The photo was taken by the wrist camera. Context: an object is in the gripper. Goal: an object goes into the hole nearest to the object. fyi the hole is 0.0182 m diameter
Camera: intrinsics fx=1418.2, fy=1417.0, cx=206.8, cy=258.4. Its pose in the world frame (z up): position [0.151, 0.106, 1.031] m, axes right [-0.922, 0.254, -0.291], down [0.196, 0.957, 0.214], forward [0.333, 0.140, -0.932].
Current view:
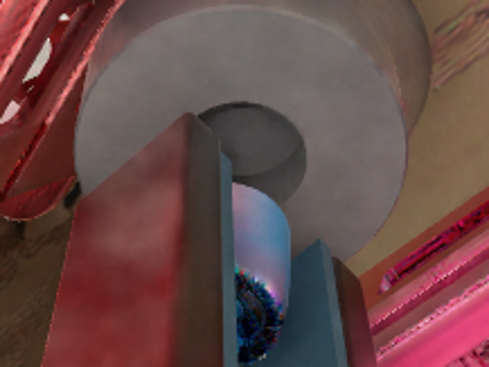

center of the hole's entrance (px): x=240, y=160
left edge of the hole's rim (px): x=173, y=159
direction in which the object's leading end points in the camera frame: [0.04, -0.53, 0.85]
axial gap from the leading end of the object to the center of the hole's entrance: 19.5 mm
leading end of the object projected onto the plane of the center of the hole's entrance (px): x=227, y=158
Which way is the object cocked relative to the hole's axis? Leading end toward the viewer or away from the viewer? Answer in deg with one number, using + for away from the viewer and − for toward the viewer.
3
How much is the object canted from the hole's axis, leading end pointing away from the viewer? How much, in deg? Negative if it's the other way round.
3
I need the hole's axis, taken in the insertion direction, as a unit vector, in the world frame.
[0.14, -0.43, -0.89]
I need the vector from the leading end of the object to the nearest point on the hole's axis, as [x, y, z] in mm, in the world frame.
[-1.5, 0.8, -0.6]
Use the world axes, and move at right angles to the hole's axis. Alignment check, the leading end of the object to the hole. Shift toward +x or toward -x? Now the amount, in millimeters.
-x, 1.5 mm
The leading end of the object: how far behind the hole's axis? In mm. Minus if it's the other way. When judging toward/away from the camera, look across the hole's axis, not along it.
-0.4
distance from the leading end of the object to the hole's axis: 1.8 mm
